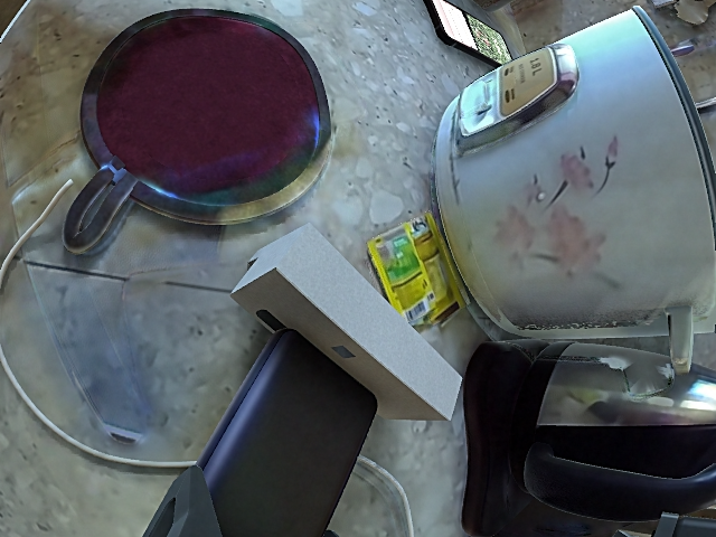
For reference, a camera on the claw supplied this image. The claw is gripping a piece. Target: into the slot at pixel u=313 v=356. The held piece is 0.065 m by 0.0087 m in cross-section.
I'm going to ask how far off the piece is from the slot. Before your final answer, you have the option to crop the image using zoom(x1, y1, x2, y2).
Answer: zoom(150, 137, 550, 537)
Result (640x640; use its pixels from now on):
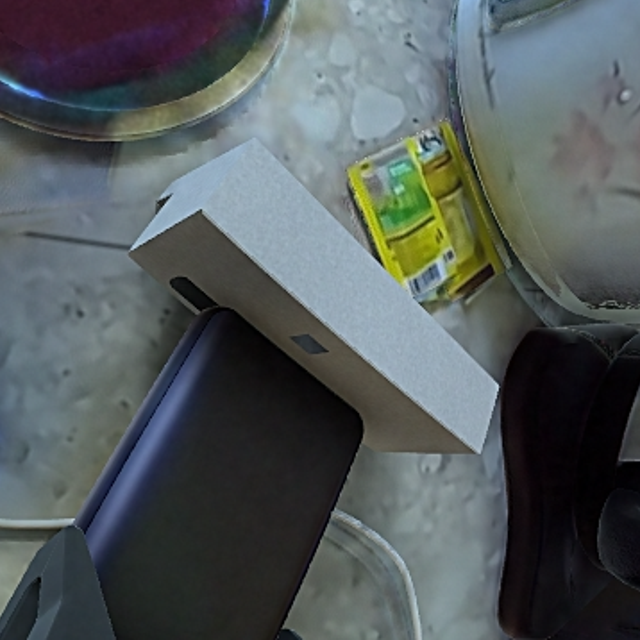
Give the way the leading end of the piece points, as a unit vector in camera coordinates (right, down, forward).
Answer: [0.36, -0.69, 0.63]
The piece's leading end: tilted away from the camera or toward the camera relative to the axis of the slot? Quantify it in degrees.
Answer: Away, 1°
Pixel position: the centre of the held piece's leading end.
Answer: (294, 364)
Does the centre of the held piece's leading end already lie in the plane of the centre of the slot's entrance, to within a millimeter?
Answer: Yes
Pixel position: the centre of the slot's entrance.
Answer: (261, 351)
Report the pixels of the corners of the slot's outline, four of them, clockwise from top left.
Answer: (165, 281), (183, 274), (349, 410), (325, 410)
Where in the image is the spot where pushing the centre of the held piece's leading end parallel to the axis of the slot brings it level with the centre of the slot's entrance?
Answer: (294, 364)
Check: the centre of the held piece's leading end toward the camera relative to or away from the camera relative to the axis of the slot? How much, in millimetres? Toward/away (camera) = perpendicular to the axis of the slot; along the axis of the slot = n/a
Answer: Toward, 3.1 mm
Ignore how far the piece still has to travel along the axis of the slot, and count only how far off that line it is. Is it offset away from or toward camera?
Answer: Toward
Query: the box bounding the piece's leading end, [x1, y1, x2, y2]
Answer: [218, 302, 361, 414]
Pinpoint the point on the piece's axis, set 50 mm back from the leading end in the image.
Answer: (217, 521)
